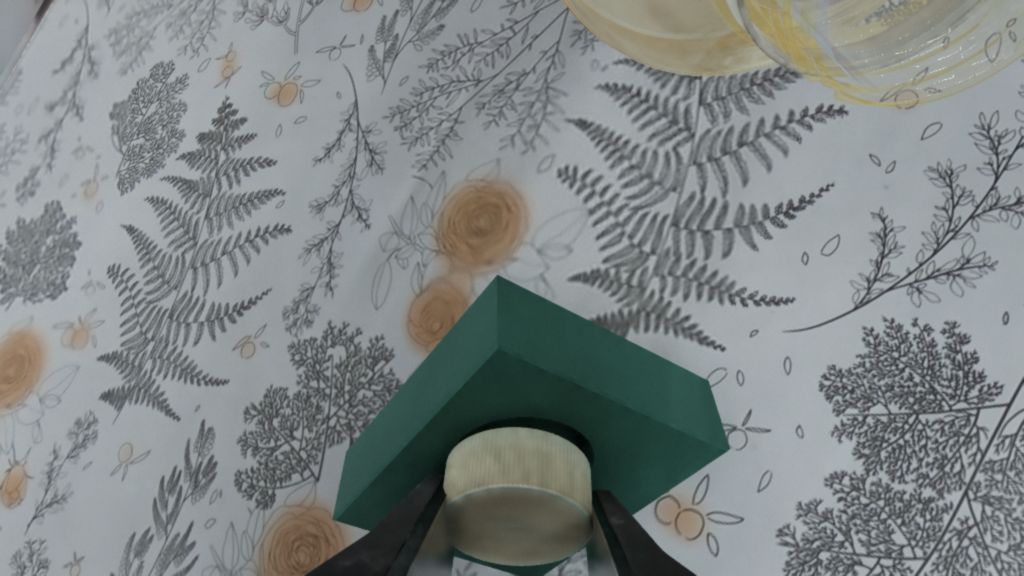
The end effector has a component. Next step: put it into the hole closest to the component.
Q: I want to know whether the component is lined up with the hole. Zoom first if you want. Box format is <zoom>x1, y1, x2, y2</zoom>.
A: <zoom>400, 310, 660, 570</zoom>
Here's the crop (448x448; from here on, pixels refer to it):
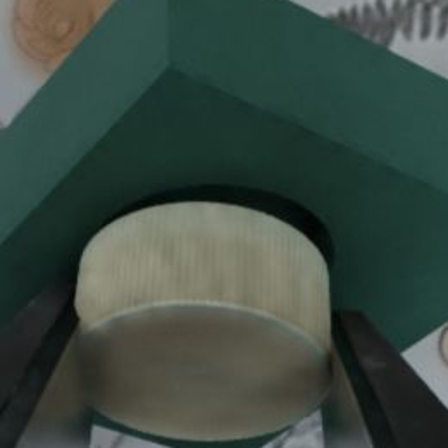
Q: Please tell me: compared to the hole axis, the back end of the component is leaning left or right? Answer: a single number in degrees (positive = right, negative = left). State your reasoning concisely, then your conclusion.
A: Leading end at (203, 278)
10 mm back along its center line: (200, 352)
If it were straight, that would be at (205, 352)
The difference has a component of 5.4 px left
At about 8.62 px/mm, that's 5.4 / 8.62 = 0.6 mm
Its back end leans asin(0.6 / 10) = 3° that way, so its leading end points right
=> -3
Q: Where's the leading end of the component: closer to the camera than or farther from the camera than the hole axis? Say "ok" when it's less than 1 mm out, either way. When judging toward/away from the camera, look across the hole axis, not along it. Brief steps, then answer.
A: Leading end at (203, 278), hole at (211, 261)
Gap along the axis ≈ 3.6 mm
Pushed straight in, it lands at (202, 252)
Its miss has a component of 9.0 px closer to the camera
Scale that way ≈ 4.63 px/mm
Offset = 9.0 / 4.63 = 1.9 mm
=> closer
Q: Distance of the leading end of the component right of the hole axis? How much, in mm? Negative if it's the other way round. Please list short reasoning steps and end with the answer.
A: Leading end at (203, 278), hole at (211, 261)
Gap along the axis ≈ 3.6 mm
Pushed straight in, it lands at (202, 252)
Its miss has a component of 8.2 px left
Scale that way ≈ 7.96 px/mm
Offset = 8.2 / 7.96 = 1.0 mm
=> -1.0
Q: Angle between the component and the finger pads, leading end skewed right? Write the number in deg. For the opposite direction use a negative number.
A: 1
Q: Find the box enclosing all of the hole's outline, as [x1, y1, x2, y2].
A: [87, 184, 333, 328]
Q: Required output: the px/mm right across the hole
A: 7.9
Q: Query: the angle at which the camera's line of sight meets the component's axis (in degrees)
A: 56 degrees
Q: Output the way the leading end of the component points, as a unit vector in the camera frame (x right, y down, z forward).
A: [0.05, -0.65, 0.76]
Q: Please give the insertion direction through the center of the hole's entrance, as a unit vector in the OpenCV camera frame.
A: [-0.02, -0.66, 0.75]
